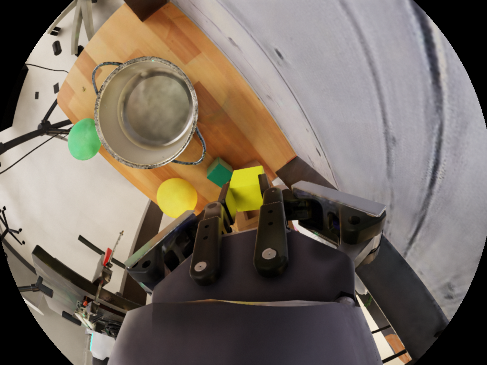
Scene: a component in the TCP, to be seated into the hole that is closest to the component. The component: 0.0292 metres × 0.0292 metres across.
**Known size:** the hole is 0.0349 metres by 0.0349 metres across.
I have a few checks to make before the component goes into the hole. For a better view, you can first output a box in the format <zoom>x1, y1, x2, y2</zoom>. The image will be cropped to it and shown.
<zoom>180, 150, 290, 260</zoom>
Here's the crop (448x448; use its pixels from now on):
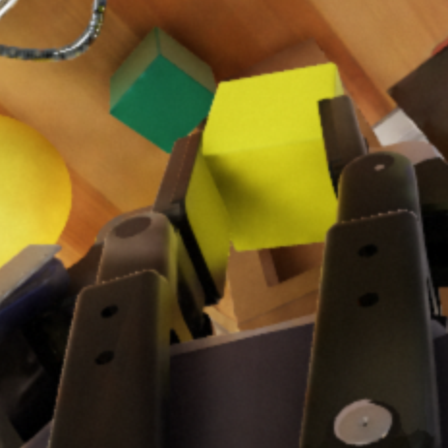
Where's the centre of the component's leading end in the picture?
(300,203)
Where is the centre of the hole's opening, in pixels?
(313,220)
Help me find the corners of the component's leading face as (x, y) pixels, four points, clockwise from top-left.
(251,173), (360,157), (358,239), (234,253)
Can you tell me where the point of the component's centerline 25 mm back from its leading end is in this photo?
(273,121)
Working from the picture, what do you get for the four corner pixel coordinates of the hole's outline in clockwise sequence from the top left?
(246,209), (352,159), (391,232), (267,288)
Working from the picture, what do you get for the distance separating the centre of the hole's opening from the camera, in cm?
19.3 cm
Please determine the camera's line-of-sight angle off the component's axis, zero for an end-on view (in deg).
50 degrees
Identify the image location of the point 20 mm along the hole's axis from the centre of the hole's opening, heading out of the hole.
(286,167)
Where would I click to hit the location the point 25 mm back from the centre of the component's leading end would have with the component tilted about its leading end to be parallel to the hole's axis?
(260,125)
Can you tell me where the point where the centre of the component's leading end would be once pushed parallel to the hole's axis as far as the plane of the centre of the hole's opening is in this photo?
(326,253)
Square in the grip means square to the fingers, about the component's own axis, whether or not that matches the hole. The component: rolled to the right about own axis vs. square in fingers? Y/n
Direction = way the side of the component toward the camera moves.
No
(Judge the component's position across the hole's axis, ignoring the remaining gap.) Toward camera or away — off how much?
14 mm toward the camera.
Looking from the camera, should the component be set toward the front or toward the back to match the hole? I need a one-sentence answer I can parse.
It should be set toward the back.
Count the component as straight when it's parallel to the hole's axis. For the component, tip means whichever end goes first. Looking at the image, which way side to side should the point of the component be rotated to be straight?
Right
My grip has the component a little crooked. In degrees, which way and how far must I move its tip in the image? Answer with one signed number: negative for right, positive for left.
-7°
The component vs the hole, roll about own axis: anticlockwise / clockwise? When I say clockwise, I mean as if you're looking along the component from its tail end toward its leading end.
Clockwise
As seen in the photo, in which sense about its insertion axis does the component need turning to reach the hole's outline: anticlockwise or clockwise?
anticlockwise
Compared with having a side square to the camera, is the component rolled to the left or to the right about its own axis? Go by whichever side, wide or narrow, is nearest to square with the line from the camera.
Left
